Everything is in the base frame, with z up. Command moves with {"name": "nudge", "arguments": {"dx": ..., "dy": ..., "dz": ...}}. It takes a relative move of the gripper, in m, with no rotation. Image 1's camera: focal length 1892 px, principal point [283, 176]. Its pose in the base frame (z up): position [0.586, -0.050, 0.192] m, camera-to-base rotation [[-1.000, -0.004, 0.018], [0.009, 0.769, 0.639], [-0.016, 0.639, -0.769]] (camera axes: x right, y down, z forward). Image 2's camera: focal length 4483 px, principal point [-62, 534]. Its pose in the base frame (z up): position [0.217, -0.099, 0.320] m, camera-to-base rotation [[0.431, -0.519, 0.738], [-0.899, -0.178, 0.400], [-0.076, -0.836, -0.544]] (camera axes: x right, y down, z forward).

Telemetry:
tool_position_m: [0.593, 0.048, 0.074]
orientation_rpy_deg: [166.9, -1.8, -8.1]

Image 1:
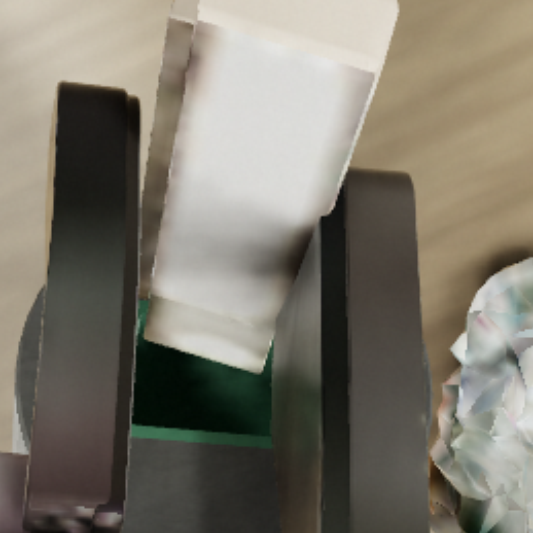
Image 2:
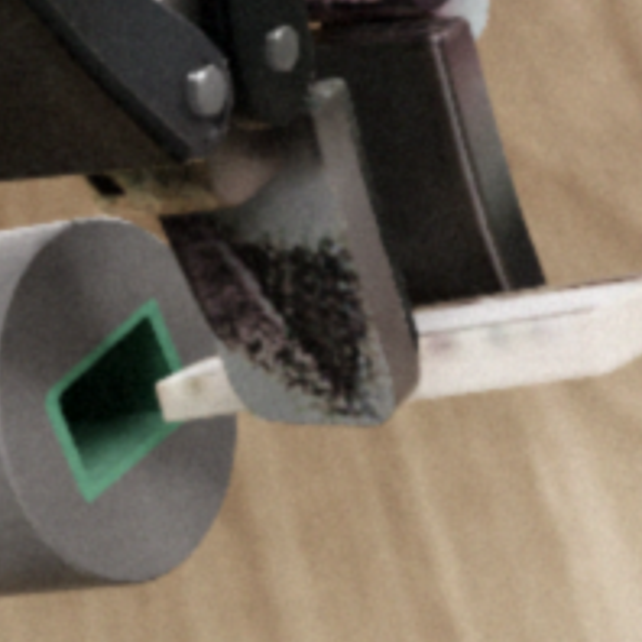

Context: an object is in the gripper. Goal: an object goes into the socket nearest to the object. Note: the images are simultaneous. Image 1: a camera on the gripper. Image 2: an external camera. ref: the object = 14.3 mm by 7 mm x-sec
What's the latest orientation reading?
[166.9, -1.8, -8.1]
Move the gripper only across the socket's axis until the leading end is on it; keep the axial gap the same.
{"name": "nudge", "arguments": {"dx": -0.003, "dy": 0.001, "dz": 0.001}}
